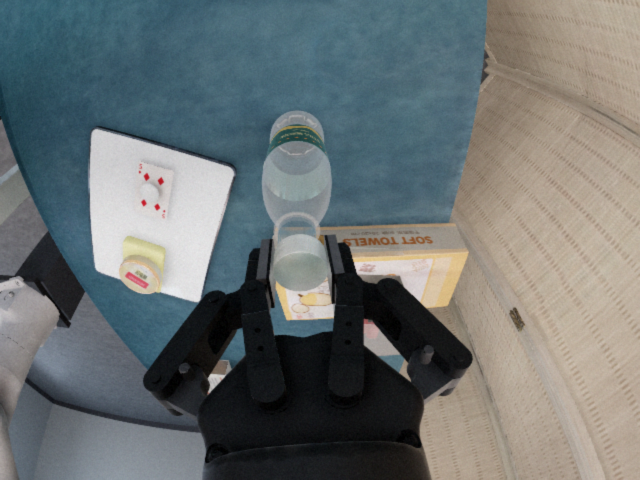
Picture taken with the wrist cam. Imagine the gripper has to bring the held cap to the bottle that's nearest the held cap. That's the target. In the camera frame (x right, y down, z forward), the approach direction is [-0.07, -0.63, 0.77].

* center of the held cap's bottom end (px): (300, 254)
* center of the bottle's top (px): (297, 248)
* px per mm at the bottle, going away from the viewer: 1.2
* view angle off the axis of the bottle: 41°
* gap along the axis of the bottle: 7.2 mm
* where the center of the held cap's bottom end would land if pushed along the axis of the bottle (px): (299, 246)
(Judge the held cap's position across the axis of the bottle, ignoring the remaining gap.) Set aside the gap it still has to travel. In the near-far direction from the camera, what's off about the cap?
It's too near the camera.
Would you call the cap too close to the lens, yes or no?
Yes
